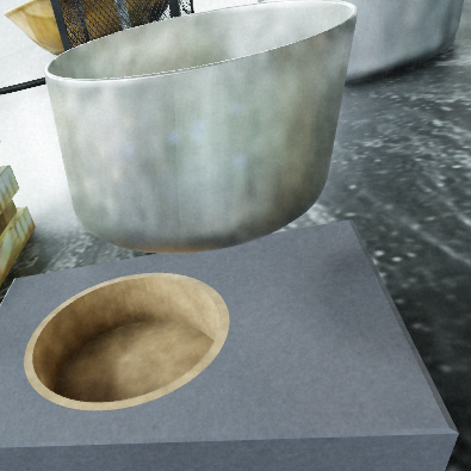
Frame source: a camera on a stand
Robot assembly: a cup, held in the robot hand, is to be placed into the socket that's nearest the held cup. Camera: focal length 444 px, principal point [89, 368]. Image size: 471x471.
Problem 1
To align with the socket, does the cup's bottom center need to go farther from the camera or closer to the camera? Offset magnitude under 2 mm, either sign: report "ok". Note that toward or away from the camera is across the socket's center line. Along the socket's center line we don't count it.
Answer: farther

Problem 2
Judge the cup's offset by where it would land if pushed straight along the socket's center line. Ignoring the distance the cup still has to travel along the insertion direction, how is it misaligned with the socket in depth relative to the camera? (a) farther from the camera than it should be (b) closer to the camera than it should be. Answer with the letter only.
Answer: b

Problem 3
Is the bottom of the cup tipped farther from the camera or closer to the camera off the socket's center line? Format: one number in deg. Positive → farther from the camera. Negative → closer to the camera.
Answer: 2

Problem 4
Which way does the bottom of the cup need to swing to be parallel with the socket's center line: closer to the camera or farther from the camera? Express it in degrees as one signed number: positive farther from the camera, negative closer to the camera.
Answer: -2
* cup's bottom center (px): [191, 199]
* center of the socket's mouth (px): [121, 331]
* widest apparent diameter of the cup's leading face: 239 px
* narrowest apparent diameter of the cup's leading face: 101 px
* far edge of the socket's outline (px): [115, 282]
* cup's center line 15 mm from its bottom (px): [189, 105]
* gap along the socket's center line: 29.7 mm
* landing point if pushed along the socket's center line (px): [211, 327]
